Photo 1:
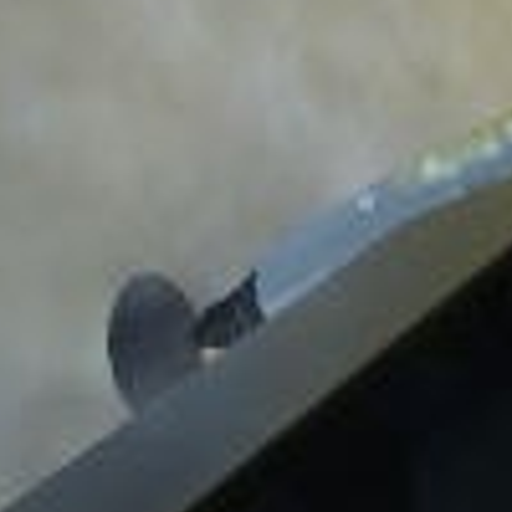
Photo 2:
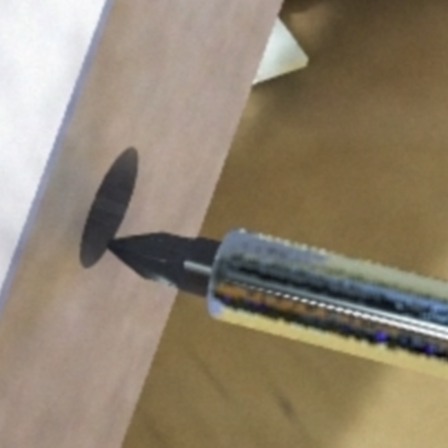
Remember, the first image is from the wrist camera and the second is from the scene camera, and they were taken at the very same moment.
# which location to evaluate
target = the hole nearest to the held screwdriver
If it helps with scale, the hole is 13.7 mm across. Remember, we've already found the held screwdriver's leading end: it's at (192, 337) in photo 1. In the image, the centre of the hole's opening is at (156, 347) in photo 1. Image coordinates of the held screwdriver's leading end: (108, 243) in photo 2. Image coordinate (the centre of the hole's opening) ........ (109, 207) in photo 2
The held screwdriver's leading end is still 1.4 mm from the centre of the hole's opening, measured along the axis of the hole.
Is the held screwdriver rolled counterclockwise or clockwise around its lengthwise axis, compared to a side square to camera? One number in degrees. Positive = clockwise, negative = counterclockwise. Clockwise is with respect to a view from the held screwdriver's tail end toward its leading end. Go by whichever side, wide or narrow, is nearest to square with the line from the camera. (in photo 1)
-7
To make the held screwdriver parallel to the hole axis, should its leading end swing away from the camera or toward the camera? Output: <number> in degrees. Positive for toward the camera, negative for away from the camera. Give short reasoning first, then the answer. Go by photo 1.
Leading end at (192, 337)
30 mm back along its center line: (426, 213)
If it were straight, that would be at (446, 195)
The difference has a component of 22.3 px toward the camera
At about 5.34 px/mm, that's 22.3 / 5.34 = 4.2 mm
Its tail end leans asin(4.2 / 30) = 8° that way, so its leading end points away from the camera
Final answer: 8
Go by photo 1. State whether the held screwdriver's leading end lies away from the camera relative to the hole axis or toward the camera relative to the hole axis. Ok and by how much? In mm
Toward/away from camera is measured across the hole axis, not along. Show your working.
Photo 1: leading end at (192, 337), hole at (156, 347)
Photo 2: leading end at (108, 243), hole at (109, 207)
Let g be the gap along the axis, d the offset away from photo 1's camera, and s the offset downward in photo 1
s ≈ 0.8 mm
In photo 1 it looks 3.1 mm out along the axis: 0.8 g + 0.59 d = 3.1
In photo 2 it looks 3.5 mm across the axis (down is positive): 0.98 d + 0.18 s = 3.5
Solving: g = 1.3 mm, d = 3.4 mm
Final answer: Away, 3.4 mm
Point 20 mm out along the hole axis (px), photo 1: (328, 250)
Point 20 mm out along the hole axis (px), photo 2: (283, 277)
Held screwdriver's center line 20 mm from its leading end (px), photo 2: (289, 289)
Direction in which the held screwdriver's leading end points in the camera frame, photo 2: [-0.94, -0.20, 0.28]
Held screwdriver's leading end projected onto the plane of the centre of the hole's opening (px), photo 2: (96, 238)
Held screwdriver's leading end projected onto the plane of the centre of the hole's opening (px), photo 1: (180, 344)
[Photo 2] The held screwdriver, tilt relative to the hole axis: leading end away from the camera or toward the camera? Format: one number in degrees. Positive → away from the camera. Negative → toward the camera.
3
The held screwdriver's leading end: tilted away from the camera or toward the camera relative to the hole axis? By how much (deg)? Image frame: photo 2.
Away, 3°
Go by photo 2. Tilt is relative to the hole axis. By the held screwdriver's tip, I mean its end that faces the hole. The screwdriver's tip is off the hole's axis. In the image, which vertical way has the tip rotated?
Down
